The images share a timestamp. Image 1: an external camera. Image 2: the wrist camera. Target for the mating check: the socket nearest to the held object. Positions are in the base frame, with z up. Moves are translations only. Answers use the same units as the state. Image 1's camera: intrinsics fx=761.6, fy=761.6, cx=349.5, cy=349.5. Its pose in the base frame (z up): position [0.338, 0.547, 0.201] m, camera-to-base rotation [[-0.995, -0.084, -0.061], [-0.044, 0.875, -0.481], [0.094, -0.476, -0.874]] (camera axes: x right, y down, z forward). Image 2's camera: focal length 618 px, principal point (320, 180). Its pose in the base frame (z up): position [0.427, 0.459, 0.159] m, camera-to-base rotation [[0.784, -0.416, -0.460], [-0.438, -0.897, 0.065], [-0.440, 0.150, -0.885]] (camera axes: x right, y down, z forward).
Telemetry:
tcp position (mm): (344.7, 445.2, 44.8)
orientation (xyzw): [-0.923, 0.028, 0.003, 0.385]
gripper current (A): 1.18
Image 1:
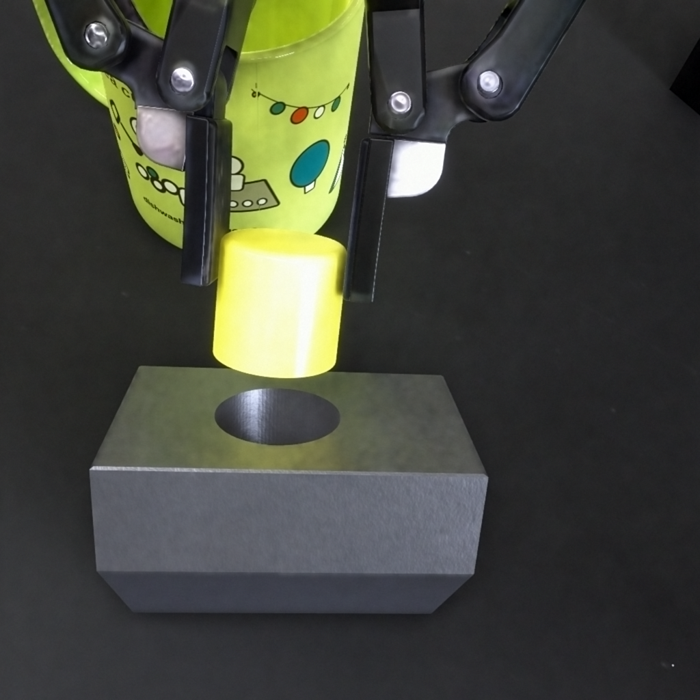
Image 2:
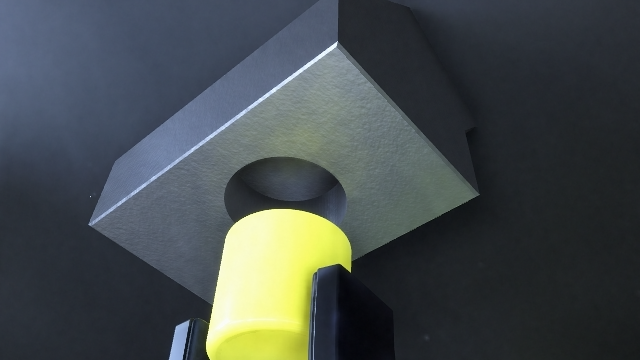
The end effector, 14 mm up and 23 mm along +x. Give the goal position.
(367.7, 445.2, 58.8)

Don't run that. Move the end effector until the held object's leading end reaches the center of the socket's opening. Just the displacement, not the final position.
(-1.9, 11.1, -11.6)
